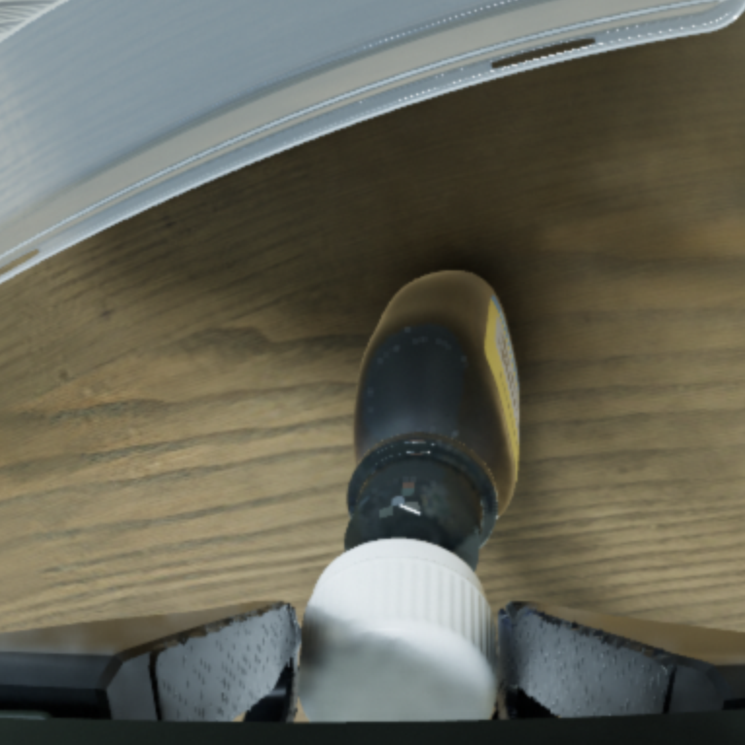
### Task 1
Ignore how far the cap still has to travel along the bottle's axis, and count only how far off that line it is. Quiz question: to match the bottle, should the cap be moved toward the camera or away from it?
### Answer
Toward it
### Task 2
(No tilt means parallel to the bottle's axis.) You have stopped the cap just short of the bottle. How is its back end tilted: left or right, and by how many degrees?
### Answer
Right, 7°
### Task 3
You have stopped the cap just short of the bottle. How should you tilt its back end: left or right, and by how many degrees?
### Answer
Left, 7°
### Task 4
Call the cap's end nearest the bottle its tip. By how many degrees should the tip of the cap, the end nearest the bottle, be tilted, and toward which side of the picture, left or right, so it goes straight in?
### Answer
7° to the right
